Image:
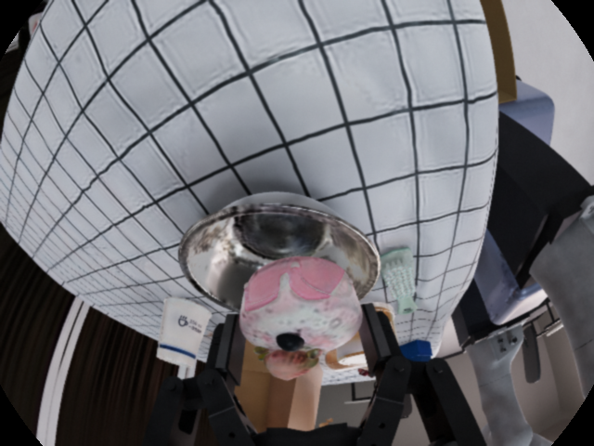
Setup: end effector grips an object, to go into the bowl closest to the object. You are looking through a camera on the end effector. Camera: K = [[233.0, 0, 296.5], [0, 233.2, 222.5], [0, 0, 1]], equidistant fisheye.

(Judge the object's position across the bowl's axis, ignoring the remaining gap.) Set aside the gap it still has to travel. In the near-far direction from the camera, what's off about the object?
It's too near the camera.
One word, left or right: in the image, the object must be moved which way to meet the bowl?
left
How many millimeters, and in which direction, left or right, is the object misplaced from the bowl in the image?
15.3 mm, right
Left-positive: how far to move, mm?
15.3 mm
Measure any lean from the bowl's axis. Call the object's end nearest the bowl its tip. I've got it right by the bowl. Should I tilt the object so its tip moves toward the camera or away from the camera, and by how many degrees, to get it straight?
Tip toward the camera, 5°
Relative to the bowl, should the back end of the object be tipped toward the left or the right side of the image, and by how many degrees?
Toward the left side, 4 degrees
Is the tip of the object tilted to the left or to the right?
The tip is tilted to the left.
